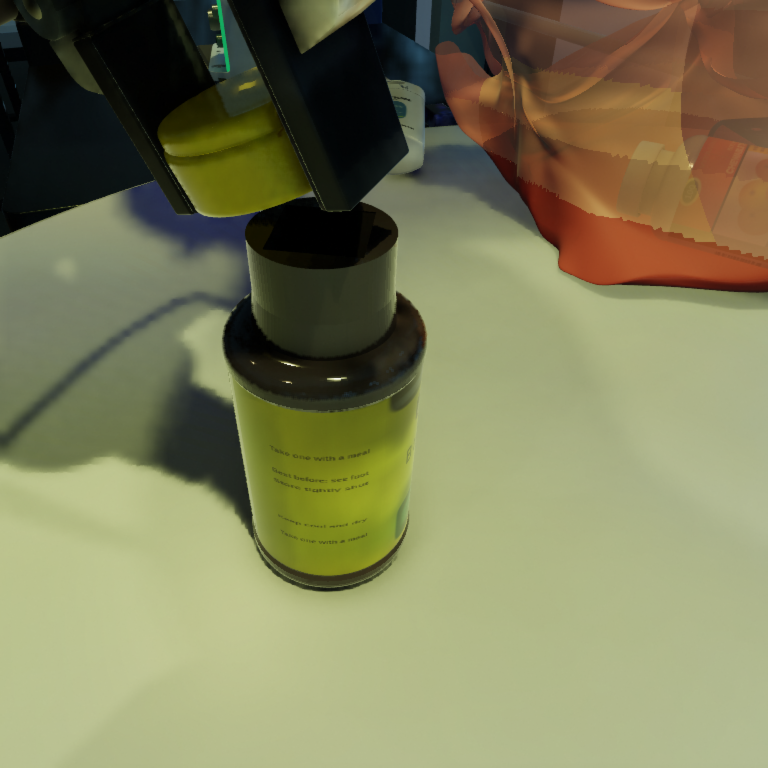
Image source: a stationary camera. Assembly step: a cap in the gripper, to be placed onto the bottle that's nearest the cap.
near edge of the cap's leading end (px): (281, 204)
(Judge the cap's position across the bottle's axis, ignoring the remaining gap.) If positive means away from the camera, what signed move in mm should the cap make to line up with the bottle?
-4.1 mm
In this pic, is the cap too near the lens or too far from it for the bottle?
Too far
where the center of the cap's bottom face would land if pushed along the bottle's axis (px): (288, 221)
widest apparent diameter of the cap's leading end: 196 px
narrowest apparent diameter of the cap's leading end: 60 px
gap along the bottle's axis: 12.2 mm
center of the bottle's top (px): (322, 228)
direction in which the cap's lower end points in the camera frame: [0.31, 0.73, 0.61]
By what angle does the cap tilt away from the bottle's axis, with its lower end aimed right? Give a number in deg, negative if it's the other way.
+19
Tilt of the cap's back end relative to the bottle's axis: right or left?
left
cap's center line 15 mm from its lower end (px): (252, 92)
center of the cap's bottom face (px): (283, 166)
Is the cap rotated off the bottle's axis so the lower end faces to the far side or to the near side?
near side
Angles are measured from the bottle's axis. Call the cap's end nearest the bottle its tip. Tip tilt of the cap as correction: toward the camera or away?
As correction, the tip should be tilted 3° away from the camera.
